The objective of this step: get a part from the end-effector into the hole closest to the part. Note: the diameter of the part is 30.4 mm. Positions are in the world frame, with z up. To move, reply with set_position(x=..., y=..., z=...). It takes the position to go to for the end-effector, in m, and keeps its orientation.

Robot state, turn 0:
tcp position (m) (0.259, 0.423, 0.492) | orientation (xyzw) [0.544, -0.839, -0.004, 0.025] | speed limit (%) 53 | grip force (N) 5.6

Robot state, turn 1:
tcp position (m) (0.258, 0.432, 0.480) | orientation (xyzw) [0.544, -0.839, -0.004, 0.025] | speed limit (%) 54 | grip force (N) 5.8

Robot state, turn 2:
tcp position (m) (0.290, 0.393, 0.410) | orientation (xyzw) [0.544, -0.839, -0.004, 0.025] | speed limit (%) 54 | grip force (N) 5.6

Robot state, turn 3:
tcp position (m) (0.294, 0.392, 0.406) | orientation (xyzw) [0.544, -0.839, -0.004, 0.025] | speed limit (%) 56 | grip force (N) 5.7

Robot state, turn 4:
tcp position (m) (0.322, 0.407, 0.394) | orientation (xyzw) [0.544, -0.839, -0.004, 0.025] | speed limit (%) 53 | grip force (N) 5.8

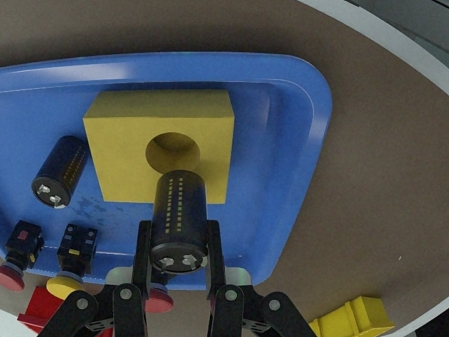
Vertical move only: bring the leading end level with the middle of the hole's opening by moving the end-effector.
set_position(x=0.322, y=0.407, z=0.382)
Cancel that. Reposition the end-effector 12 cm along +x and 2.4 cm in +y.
set_position(x=0.442, y=0.431, z=0.394)
